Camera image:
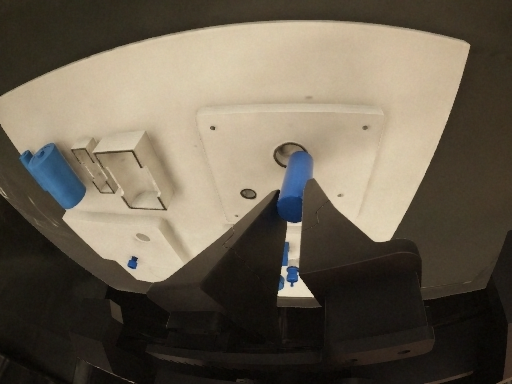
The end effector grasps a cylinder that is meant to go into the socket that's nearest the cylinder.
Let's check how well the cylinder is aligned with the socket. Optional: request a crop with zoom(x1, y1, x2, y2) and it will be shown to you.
zoom(250, 80, 410, 240)
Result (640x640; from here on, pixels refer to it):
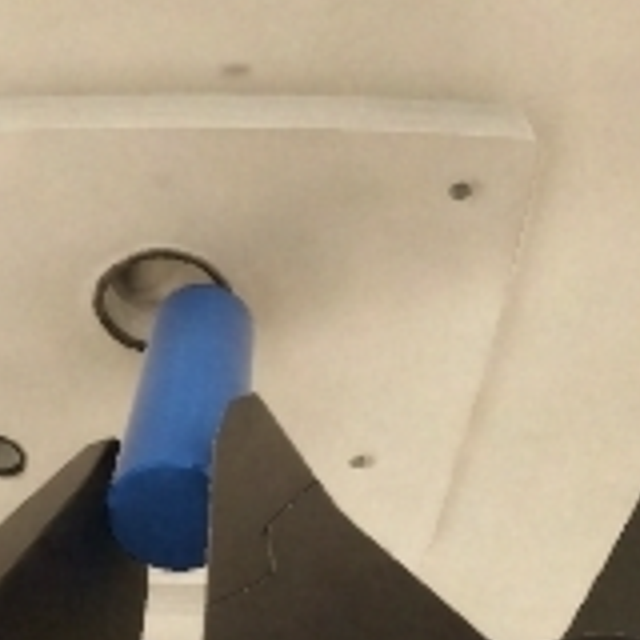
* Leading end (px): [203, 329]
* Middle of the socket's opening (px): [163, 303]
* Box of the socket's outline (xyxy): [104, 258, 221, 345]
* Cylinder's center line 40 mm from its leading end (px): [181, 474]
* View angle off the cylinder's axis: 26°
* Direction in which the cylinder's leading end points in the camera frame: [0.21, -0.53, 0.82]
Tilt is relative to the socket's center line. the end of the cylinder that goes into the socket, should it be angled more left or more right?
left
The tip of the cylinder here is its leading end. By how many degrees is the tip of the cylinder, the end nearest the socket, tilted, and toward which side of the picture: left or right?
5° to the right
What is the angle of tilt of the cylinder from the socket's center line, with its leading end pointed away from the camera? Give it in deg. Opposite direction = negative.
+17
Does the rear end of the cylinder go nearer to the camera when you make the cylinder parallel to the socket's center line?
No
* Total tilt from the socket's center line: 17°
